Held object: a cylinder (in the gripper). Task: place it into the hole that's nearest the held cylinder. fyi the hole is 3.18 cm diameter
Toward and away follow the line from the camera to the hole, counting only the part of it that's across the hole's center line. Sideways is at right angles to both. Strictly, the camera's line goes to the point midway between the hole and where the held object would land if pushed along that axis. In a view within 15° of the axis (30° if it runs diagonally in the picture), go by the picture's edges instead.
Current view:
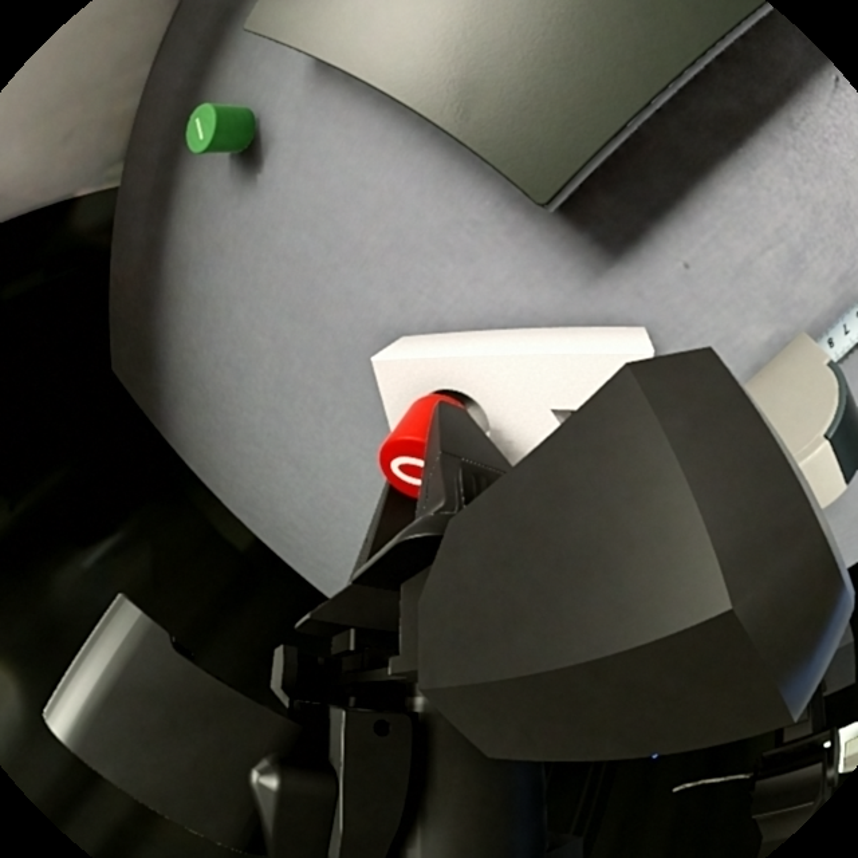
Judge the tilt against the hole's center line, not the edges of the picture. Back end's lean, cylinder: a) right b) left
a

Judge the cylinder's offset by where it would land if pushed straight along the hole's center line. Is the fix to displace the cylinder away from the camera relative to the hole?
Yes

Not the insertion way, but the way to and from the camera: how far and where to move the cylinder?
1.7 mm farther from the camera

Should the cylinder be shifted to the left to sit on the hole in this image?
No
